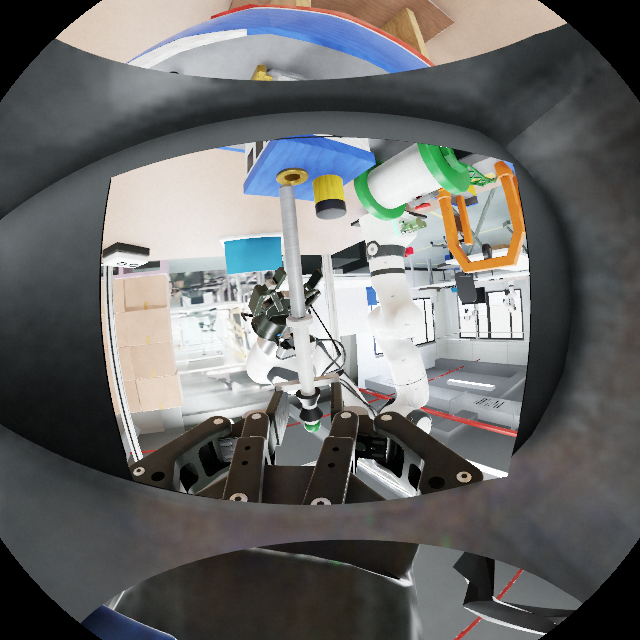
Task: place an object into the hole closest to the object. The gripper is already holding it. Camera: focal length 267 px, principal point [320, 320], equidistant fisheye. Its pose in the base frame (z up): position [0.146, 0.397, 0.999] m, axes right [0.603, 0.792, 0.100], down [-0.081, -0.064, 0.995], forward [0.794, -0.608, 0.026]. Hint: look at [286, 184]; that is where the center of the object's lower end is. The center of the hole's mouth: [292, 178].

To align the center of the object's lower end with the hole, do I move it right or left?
Right

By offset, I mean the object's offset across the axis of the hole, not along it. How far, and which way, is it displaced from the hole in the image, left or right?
4 mm left

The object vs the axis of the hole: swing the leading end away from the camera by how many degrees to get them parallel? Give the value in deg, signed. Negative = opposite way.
16

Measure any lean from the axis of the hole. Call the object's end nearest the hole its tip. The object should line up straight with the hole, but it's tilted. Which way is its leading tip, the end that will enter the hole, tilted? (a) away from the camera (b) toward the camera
b

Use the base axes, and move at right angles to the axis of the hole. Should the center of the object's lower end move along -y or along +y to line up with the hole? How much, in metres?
0.003 m +y

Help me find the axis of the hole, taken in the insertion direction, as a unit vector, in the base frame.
[0.00, 0.00, -1.00]

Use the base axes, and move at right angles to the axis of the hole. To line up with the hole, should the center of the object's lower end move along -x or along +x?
+x

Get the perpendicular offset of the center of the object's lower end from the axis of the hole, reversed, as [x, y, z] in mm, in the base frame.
[2.3, 2.7, 0.0]
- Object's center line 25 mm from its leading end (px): [290, 230]
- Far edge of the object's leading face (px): [286, 186]
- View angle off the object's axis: 78°
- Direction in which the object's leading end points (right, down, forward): [-0.08, -0.95, -0.30]
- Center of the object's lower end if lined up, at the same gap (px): [292, 184]
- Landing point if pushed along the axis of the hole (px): [285, 179]
